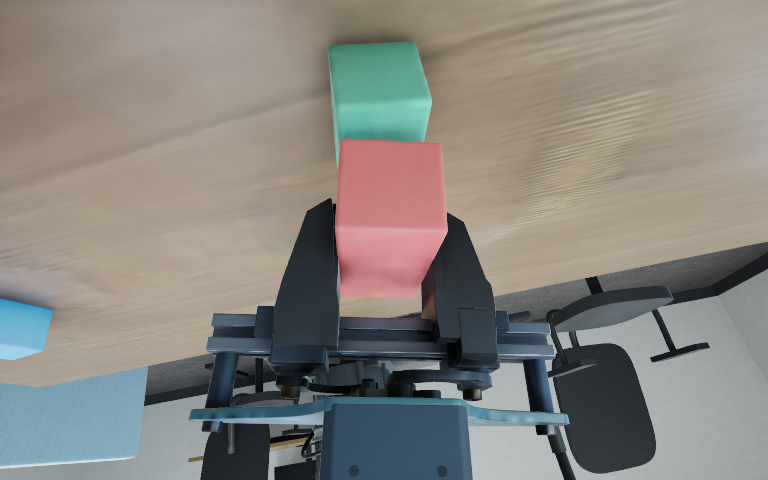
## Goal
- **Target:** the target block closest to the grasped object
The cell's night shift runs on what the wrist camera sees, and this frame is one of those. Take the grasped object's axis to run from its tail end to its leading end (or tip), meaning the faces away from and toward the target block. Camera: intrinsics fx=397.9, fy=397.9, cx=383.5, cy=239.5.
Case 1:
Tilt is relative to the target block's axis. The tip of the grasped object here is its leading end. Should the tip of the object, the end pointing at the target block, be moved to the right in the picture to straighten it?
No
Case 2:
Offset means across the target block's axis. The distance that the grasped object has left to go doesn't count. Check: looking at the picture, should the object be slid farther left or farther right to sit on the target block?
Farther right
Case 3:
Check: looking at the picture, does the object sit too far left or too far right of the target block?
Too far left
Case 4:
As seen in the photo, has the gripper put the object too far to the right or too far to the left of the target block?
It has put it too far to the left.
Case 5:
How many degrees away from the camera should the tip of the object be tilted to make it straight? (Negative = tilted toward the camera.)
2°
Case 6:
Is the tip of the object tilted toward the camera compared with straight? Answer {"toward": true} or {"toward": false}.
{"toward": true}
